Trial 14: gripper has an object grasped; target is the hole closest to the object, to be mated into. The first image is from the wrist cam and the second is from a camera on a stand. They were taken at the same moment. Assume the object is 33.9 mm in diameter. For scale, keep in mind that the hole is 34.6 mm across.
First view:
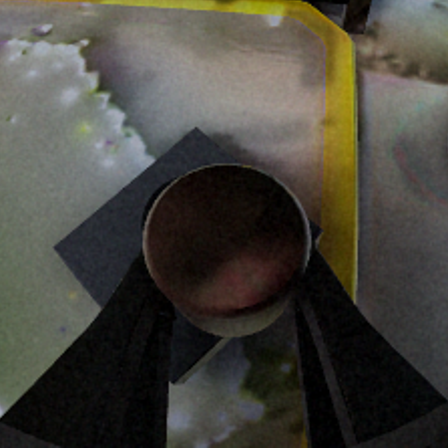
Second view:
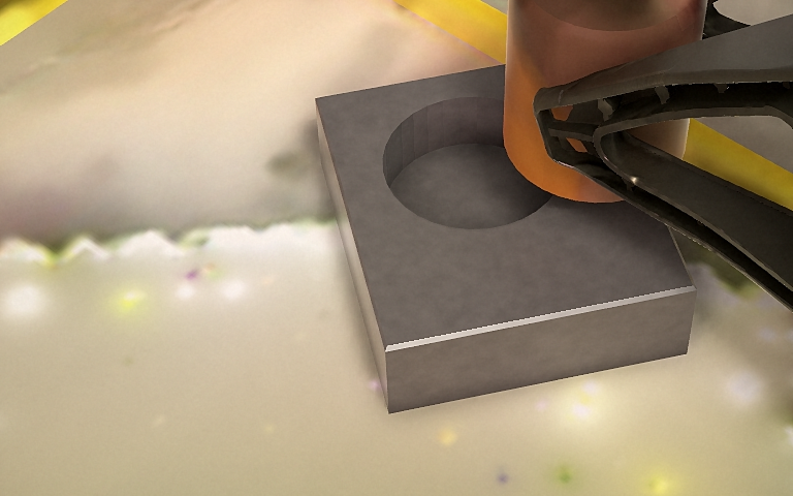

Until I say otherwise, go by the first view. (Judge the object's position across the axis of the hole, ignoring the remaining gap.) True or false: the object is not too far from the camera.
True

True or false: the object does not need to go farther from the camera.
False

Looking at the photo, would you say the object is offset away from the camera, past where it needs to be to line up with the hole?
No

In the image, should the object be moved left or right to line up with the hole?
Left
